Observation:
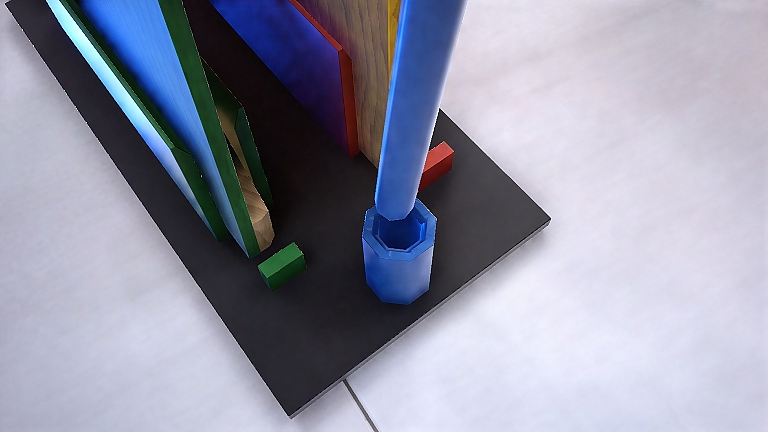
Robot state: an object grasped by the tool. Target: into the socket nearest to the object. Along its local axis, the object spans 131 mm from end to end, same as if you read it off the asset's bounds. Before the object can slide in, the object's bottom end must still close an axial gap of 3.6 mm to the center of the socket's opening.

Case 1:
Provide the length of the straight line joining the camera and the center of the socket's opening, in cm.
16.8 cm
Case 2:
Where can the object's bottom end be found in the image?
(392, 208)
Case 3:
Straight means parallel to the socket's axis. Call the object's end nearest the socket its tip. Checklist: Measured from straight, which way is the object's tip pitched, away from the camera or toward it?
The tip is pitched 3.8° away from the camera.
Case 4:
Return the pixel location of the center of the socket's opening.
(399, 227)
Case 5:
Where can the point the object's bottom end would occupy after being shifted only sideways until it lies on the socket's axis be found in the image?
(399, 220)
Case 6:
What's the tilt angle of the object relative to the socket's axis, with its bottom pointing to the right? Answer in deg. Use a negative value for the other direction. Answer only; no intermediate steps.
-4.9
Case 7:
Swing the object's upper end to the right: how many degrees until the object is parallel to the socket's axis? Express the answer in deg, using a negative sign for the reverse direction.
-4.9
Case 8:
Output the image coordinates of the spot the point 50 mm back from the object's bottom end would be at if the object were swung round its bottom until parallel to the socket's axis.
(392, 76)
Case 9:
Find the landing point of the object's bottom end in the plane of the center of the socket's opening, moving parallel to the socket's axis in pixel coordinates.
(392, 215)
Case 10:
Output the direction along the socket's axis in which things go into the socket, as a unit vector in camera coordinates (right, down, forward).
[0.01, 0.47, 0.88]
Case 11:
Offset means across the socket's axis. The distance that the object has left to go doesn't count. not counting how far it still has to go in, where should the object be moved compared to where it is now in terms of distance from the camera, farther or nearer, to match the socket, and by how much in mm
nearer, 3.5 mm
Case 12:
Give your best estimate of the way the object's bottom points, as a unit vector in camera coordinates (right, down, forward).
[-0.07, 0.41, 0.91]
